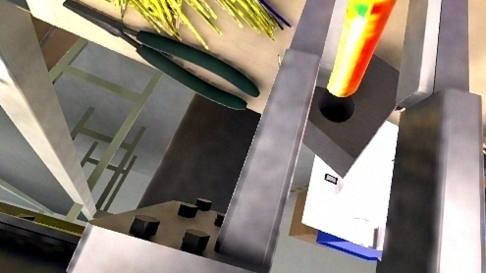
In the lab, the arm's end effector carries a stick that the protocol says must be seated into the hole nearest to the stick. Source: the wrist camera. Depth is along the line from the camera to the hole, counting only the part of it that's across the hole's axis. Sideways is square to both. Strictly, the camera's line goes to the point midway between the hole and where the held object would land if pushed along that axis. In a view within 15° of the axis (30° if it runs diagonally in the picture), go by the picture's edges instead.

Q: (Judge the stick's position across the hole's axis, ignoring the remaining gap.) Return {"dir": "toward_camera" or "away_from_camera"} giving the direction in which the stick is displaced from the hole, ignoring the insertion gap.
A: {"dir": "away_from_camera"}

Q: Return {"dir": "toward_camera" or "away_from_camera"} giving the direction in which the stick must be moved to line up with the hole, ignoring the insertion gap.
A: {"dir": "toward_camera"}
